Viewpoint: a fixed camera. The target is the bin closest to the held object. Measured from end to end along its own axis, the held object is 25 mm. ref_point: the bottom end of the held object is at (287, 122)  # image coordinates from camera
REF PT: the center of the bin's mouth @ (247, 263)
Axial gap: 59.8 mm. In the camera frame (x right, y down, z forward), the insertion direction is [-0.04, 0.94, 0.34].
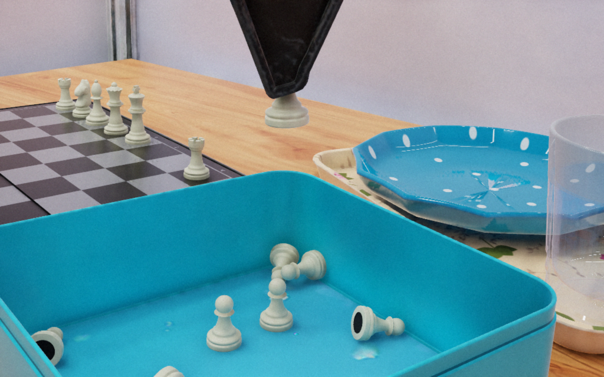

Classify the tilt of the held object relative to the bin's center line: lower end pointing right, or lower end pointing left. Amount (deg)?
3° right

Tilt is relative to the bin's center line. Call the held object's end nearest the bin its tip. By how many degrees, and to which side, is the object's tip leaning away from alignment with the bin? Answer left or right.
3 degrees, right

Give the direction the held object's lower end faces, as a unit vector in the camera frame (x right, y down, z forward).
[0.02, 0.94, 0.33]

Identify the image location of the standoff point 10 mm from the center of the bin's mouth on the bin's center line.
(247, 240)

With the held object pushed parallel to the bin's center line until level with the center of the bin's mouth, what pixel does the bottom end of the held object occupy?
(281, 269)

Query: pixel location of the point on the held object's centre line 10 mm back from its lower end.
(286, 96)

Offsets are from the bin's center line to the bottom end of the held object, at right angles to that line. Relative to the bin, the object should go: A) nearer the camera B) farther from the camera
B

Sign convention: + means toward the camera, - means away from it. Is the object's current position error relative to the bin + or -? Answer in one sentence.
The error is +.

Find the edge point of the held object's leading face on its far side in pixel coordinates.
(286, 117)

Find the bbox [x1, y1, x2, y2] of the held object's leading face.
[265, 117, 309, 128]

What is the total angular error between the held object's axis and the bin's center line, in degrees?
3
